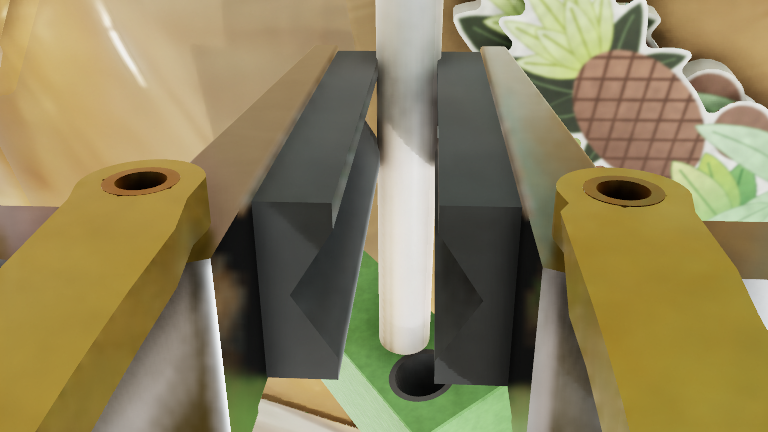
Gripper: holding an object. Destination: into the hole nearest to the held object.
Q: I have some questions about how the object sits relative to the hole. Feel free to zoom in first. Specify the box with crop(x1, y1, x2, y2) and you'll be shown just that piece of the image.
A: crop(210, 112, 530, 432)
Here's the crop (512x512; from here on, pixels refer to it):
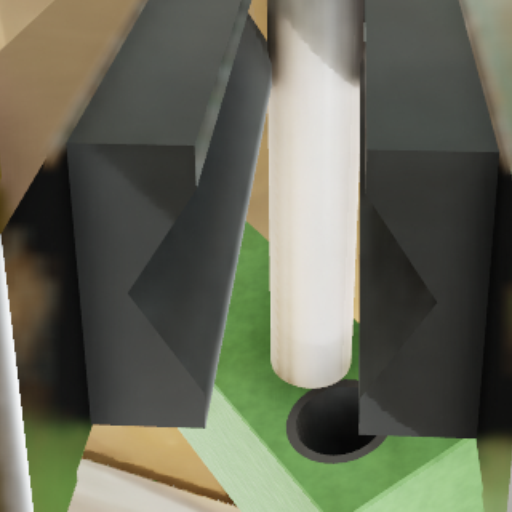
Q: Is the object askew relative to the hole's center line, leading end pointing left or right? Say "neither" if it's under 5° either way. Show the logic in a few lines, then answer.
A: Leading end at (310, 363)
50 mm back along its center line: (315, 40)
If it were straight, that would be at (224, 51)
The difference has a component of 90.8 px right
At about 8.82 px/mm, that's 90.8 / 8.82 = 10.3 mm
Its tail end leans asin(10.3 / 50) = 12° that way, so its leading end points left
Answer: left
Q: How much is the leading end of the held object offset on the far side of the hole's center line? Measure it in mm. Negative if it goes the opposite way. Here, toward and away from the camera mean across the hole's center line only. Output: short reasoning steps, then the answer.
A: Leading end at (310, 363), hole at (339, 419)
Gap along the axis ≈ 1.6 mm
Pushed straight in, it lands at (313, 371)
Its miss has a component of 54.0 px away from the camera
Scale that way ≈ 5.39 px/mm
Offset = 54.0 / 5.39 = 10.0 mm
Answer: 10.0
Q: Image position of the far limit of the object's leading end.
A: (303, 336)
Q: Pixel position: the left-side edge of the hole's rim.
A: (296, 431)
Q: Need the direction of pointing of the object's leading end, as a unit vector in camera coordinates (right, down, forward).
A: [0.00, 0.83, 0.56]
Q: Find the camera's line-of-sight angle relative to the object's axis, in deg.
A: 46°
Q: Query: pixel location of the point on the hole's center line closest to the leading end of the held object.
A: (337, 411)
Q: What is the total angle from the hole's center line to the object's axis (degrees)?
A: 12°
